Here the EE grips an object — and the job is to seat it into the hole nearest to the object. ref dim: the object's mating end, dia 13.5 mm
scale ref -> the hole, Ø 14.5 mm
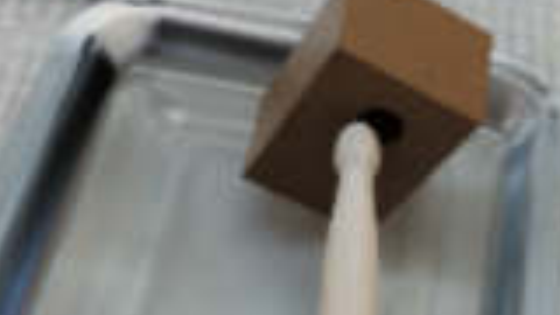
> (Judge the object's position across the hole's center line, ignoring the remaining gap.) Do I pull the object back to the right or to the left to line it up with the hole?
right
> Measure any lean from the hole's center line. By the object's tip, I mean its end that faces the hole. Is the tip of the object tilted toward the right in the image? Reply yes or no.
no
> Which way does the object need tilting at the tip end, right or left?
Right
